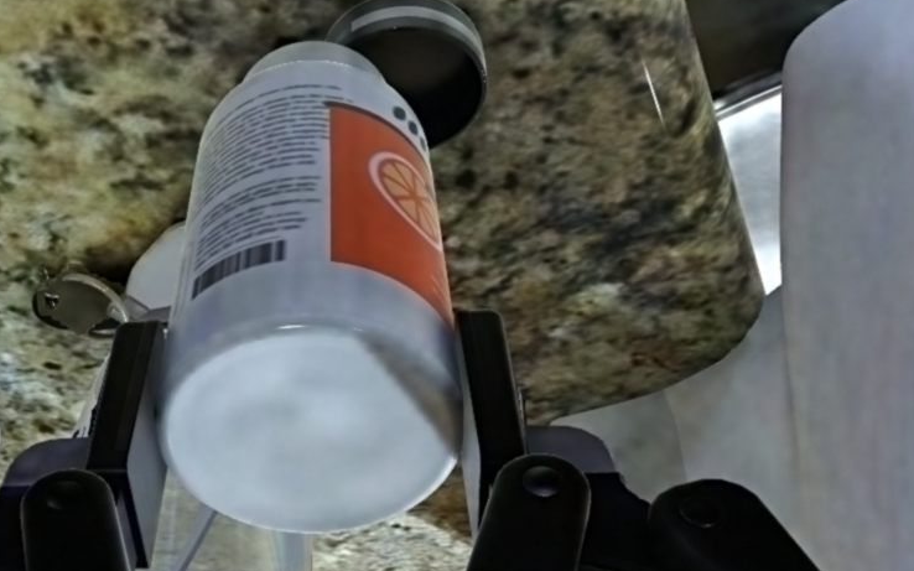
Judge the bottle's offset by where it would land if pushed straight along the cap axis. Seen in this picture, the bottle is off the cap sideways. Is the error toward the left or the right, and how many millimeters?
Toward the left, 21.0 mm
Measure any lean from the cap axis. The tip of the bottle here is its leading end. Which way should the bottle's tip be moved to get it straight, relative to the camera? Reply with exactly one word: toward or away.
toward
